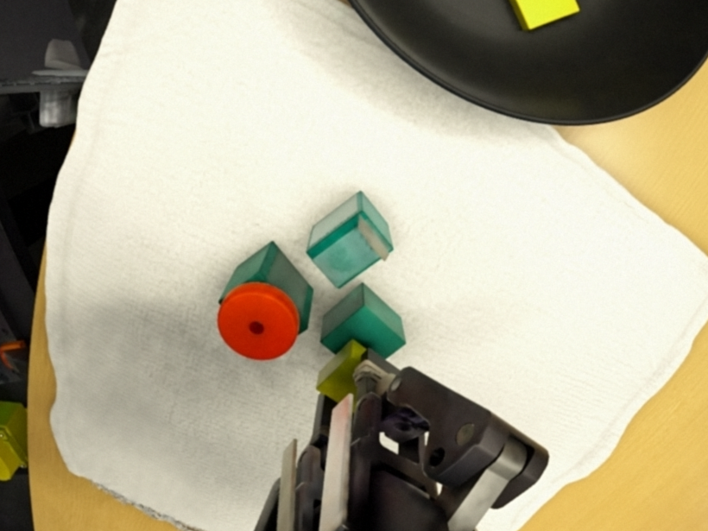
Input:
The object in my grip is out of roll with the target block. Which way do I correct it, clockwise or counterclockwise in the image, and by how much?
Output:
Clockwise, by 5°.

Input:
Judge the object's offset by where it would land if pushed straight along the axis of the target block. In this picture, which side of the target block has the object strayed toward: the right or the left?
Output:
It has strayed toward the left.

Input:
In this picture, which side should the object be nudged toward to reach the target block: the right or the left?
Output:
It should be nudged toward the right.

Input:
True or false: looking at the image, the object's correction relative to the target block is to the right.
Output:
True

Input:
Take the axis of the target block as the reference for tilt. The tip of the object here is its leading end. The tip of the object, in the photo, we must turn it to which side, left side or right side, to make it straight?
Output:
left

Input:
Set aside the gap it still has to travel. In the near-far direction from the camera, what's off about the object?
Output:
It's too far from the camera.

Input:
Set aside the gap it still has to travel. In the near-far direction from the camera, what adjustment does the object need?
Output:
Move it nearer the camera.

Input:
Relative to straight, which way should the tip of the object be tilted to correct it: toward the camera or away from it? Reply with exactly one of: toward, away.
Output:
toward
